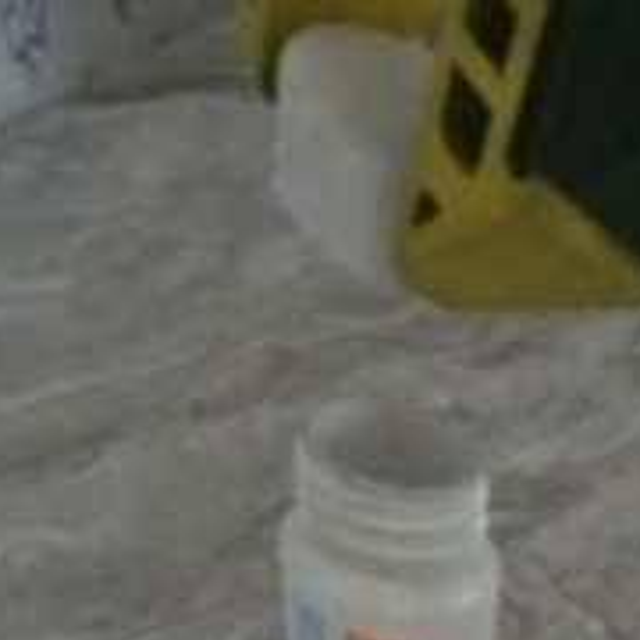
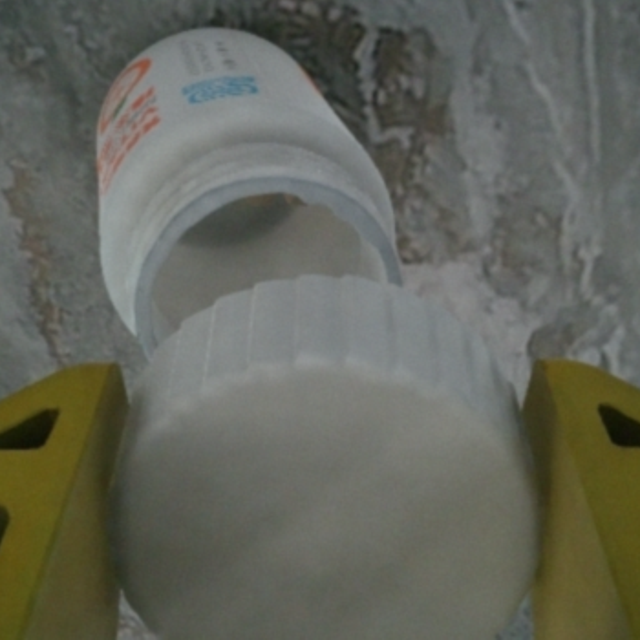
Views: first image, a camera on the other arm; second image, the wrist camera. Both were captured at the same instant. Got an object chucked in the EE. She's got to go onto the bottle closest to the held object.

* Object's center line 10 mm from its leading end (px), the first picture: (409, 148)
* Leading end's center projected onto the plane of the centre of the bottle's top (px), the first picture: (396, 440)
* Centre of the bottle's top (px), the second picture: (271, 307)
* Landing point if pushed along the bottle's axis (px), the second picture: (274, 312)
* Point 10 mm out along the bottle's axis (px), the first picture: (393, 383)
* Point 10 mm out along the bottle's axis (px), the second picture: (283, 340)
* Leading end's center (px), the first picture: (398, 217)
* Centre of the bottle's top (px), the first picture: (393, 441)
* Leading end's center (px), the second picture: (323, 451)
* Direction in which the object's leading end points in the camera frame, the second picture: [0.02, -0.48, 0.88]

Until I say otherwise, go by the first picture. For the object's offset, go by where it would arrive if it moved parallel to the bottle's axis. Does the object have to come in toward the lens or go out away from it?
in

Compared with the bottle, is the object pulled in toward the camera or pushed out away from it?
Pushed out
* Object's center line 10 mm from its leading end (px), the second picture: (323, 512)

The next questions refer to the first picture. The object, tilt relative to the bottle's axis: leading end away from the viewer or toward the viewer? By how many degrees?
Away, 7°

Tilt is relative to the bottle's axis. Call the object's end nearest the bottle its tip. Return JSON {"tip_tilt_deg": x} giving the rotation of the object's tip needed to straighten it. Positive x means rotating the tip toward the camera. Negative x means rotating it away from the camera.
{"tip_tilt_deg": 7}
